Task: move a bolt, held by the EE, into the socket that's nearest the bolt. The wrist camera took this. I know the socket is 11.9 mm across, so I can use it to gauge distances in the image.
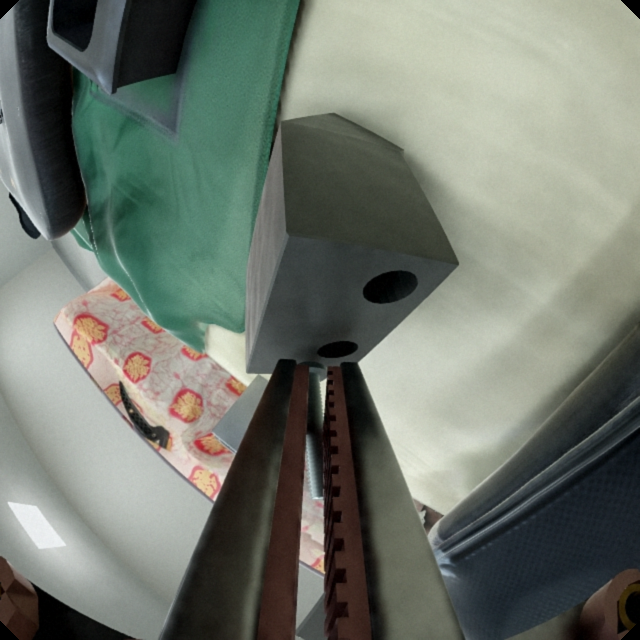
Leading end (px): x=307, y=365
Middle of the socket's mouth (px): x=337, y=350
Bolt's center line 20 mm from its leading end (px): x=314, y=432
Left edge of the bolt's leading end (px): x=290, y=368
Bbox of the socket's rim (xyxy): [317, 341, 358, 358]
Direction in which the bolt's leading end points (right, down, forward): [-0.11, -0.80, 0.59]
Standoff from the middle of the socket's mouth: 3 mm
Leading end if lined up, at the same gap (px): x=339, y=359
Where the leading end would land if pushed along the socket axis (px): x=306, y=356
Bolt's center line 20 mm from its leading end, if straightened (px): x=315, y=434

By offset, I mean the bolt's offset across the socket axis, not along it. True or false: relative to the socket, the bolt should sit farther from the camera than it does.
False

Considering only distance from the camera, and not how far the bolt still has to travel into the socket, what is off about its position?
It is too far from the camera

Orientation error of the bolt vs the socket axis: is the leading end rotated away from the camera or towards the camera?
Away

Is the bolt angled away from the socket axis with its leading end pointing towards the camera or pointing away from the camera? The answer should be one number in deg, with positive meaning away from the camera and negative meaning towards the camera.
7.4

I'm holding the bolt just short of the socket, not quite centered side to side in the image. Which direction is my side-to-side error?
Leftward.
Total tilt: 7.4 degrees
